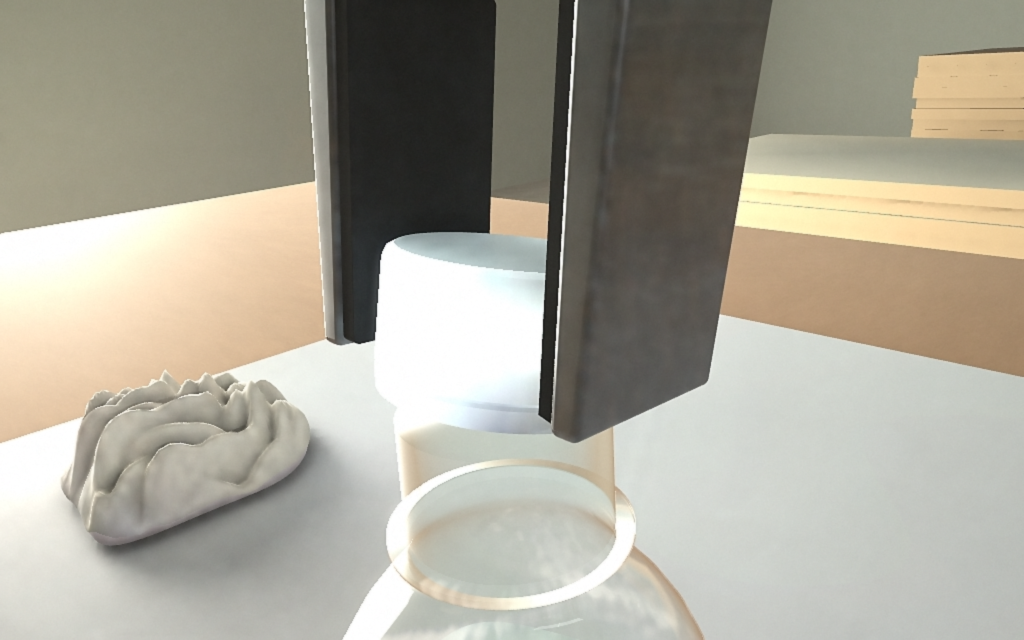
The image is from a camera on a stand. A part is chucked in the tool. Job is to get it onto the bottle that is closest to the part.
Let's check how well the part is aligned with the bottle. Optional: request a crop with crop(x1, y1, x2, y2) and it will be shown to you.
crop(300, 120, 670, 490)
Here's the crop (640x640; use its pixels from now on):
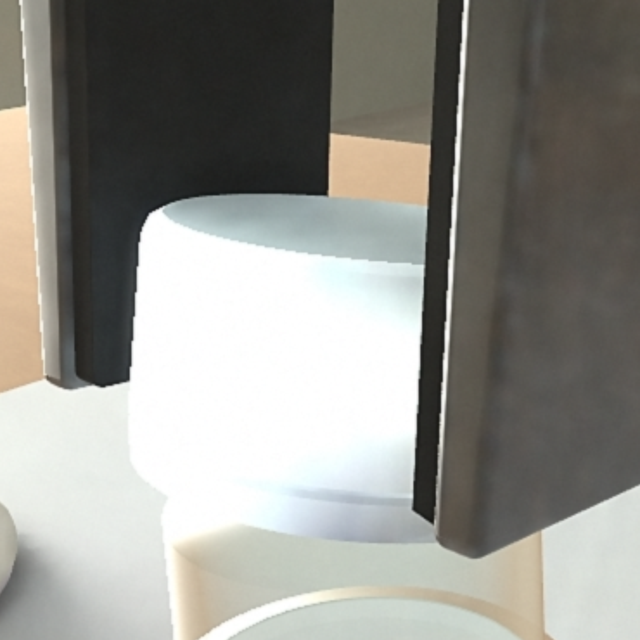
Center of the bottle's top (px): [350, 497]
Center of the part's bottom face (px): [348, 460]
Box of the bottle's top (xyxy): [162, 427, 537, 589]
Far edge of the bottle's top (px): [346, 426]
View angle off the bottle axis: 65 degrees
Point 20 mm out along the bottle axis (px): [335, 276]
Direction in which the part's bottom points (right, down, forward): [-0.09, 0.97, 0.23]
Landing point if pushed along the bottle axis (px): [350, 497]
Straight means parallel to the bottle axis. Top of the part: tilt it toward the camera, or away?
Toward
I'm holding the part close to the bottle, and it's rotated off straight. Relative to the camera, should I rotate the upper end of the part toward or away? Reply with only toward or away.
toward
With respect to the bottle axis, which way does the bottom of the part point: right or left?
Left
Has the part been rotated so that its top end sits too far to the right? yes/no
yes
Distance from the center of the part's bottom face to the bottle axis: 0.2 mm
